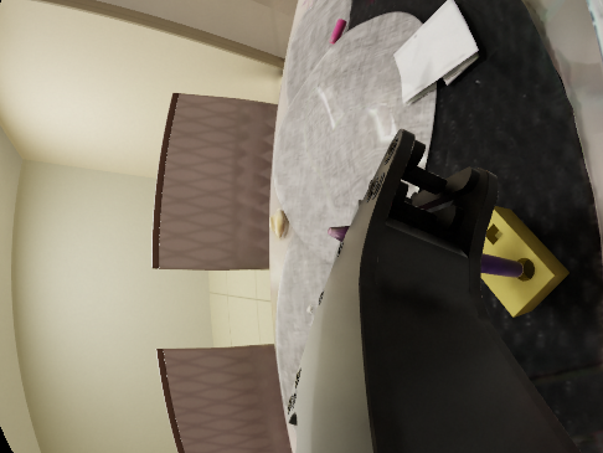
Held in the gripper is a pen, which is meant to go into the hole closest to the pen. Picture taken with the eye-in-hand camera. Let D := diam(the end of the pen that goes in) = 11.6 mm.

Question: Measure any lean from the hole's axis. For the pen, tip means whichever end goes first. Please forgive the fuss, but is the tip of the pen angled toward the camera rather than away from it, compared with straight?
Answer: Yes
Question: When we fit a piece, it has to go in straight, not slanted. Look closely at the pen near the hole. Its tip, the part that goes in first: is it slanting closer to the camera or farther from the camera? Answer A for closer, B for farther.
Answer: A
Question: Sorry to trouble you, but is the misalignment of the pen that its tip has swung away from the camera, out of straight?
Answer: No
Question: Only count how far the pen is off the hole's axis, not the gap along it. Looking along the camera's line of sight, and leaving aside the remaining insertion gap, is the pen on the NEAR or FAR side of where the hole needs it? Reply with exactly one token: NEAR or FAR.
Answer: FAR
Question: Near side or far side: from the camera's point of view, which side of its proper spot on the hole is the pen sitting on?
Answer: Far side
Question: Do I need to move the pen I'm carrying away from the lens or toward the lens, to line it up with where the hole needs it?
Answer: I need to move it toward the lens.
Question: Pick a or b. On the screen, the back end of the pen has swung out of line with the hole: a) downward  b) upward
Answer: b
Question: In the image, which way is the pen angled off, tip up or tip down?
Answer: Tip down
